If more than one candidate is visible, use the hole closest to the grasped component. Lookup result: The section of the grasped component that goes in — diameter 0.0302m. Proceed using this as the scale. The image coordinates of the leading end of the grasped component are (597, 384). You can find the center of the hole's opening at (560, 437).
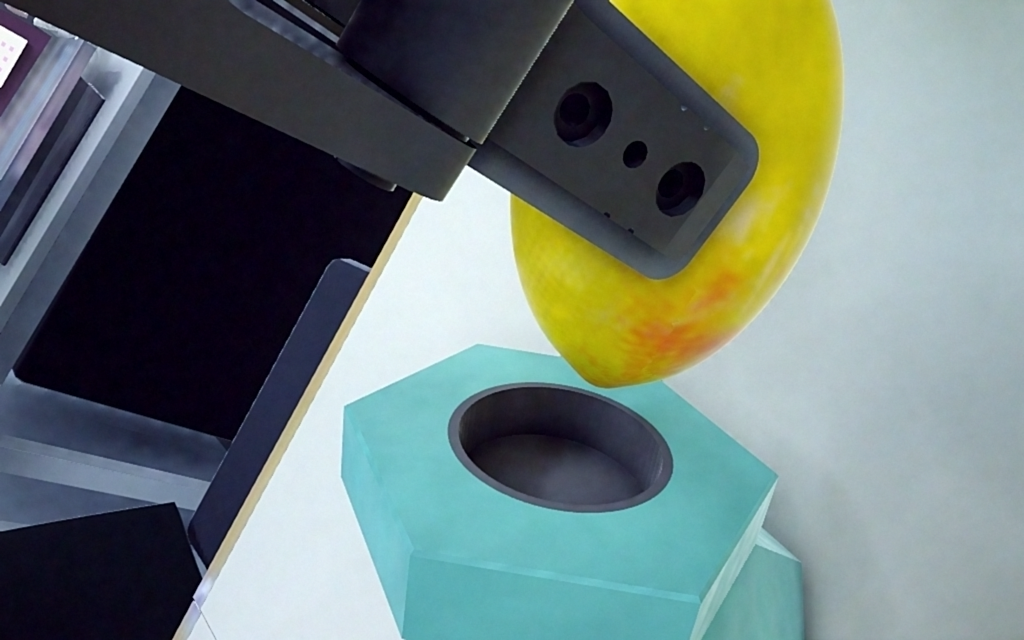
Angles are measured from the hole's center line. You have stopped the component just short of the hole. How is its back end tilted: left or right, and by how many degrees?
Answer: Right, 6°

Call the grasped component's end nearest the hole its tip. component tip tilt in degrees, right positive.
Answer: -6

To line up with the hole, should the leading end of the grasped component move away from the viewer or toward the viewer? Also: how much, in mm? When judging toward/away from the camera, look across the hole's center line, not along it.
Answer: 13.2 mm toward

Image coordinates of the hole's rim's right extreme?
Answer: (663, 460)

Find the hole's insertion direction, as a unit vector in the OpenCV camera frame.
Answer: [-0.13, 0.91, 0.39]

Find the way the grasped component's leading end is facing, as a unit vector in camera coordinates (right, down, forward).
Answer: [-0.23, 0.89, 0.39]

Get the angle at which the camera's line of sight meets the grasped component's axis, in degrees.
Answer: 64

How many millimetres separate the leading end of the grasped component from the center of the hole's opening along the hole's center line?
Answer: 4.9 mm

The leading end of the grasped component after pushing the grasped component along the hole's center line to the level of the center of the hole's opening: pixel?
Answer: (592, 407)

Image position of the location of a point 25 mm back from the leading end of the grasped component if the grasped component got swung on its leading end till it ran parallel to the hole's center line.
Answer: (623, 258)
